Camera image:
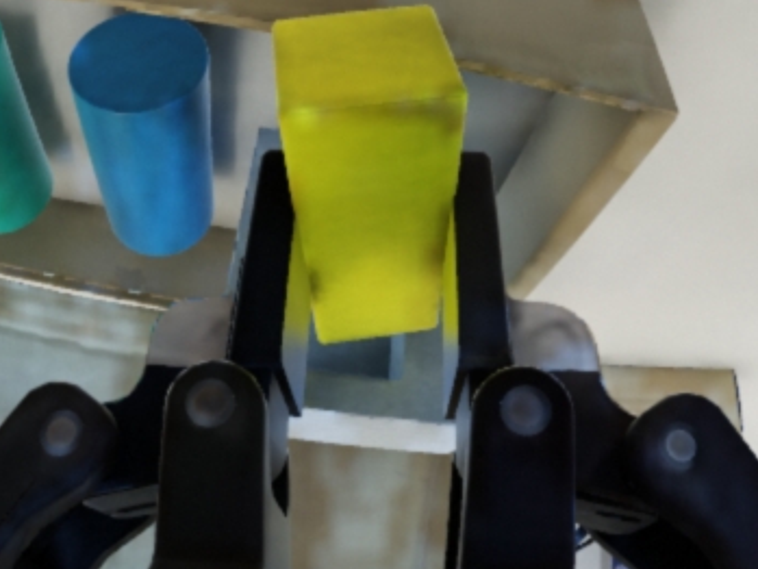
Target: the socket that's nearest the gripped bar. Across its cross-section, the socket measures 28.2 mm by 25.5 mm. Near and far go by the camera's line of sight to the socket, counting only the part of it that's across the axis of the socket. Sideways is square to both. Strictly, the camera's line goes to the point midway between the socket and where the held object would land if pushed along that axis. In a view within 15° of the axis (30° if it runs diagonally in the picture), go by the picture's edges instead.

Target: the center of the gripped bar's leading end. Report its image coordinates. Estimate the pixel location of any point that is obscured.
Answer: [370, 293]
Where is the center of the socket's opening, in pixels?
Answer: [343, 319]
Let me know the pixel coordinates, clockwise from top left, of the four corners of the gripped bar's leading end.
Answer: [308, 259], [417, 244], [438, 329], [318, 346]
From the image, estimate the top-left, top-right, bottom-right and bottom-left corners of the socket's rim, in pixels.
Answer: [287, 259], [407, 276], [402, 381], [272, 364]
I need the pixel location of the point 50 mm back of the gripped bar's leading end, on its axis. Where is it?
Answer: [364, 109]
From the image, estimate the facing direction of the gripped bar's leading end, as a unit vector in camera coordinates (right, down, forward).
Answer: [0.02, 0.64, 0.76]
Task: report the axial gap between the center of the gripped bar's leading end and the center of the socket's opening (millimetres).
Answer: 13.9 mm
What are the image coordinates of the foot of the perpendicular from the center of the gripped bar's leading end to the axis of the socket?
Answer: [353, 293]
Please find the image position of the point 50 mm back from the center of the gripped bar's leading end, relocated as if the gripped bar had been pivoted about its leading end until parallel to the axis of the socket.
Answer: [437, 143]
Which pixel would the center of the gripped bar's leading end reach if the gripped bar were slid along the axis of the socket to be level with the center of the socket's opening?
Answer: [359, 318]
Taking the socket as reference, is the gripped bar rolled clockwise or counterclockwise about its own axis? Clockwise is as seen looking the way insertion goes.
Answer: Counterclockwise
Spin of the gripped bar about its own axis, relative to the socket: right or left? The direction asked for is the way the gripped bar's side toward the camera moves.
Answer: Right
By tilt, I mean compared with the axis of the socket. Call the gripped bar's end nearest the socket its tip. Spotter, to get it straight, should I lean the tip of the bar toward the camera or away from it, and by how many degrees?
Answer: Away from the camera, 2.3°
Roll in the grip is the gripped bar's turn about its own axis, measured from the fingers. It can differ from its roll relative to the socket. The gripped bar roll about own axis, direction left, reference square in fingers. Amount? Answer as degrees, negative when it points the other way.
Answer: -10.7
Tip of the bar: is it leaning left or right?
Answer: Right.
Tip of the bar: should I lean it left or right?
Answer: Left.
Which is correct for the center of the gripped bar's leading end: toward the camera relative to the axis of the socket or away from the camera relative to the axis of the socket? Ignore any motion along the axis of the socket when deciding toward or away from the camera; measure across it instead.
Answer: Away
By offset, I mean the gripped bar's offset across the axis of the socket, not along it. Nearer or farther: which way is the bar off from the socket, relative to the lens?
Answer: Farther
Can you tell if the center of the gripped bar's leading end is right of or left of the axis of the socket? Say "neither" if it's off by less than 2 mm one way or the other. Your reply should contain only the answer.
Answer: Right
